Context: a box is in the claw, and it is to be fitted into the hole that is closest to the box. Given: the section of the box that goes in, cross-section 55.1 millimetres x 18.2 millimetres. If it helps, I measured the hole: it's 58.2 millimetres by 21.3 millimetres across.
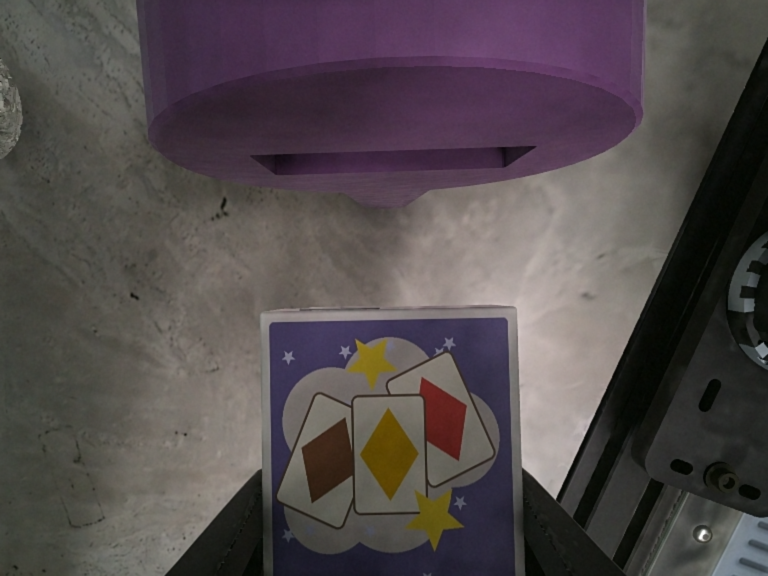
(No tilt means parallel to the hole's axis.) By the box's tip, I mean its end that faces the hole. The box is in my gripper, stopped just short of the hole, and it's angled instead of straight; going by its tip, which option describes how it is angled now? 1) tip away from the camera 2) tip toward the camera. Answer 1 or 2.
1
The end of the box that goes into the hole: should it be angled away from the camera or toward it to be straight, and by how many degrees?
Toward the camera, 7°
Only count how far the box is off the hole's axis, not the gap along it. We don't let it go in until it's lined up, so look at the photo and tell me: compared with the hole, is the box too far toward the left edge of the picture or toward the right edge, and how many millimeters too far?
Toward the left edge, 2.0 mm
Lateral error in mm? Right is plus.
-2.0 mm
